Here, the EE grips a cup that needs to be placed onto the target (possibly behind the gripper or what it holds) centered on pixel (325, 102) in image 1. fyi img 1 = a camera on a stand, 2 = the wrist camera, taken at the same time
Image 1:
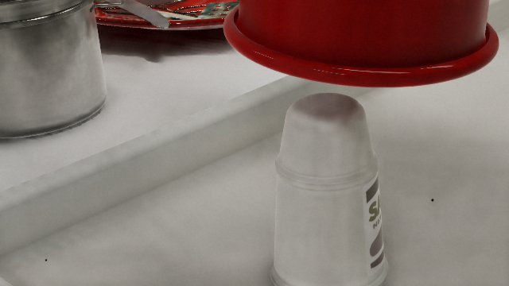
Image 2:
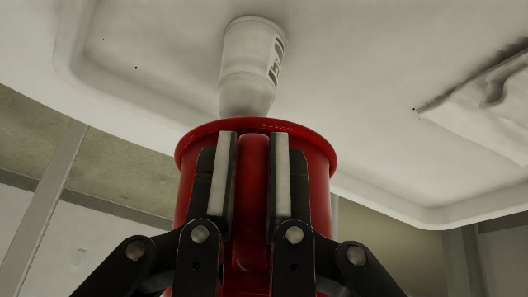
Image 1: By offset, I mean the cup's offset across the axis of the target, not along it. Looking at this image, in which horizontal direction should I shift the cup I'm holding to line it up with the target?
To the left.
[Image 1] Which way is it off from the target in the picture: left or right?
Right
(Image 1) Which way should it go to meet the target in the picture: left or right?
Left
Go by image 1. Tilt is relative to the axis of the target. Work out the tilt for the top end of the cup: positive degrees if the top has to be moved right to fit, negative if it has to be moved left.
-5°
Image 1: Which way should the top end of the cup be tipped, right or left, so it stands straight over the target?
It should be tipped left.
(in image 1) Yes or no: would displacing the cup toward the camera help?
No
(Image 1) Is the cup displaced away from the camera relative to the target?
No
